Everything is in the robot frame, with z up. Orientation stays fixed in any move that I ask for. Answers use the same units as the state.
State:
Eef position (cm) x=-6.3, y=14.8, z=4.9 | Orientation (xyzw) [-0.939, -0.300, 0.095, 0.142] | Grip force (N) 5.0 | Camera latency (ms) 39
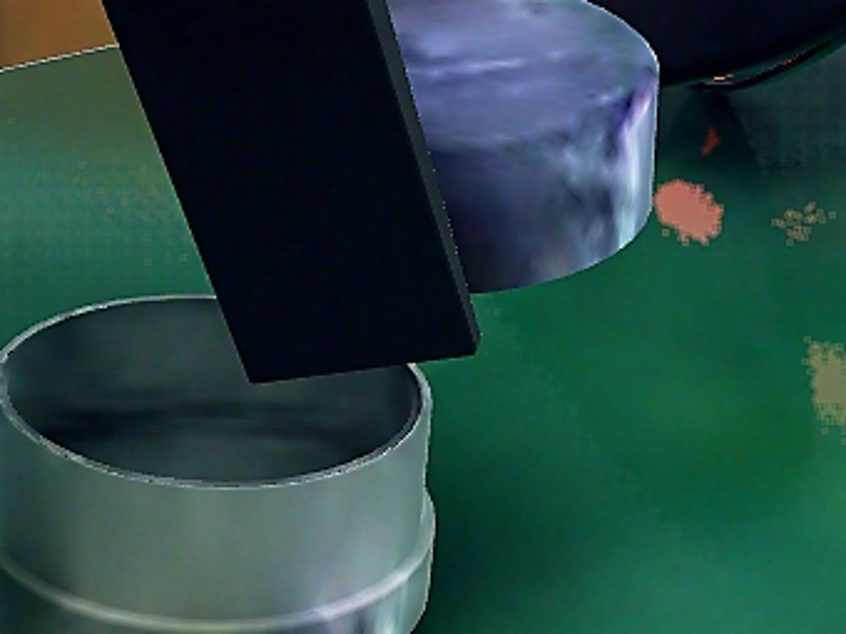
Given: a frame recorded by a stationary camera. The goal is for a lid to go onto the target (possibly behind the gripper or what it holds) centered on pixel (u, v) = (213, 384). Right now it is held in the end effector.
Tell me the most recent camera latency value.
39 ms
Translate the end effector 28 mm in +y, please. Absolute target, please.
x=-6.3, y=17.6, z=4.9
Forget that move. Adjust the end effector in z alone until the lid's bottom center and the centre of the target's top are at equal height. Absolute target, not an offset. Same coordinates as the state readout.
x=-6.3, y=14.8, z=2.7
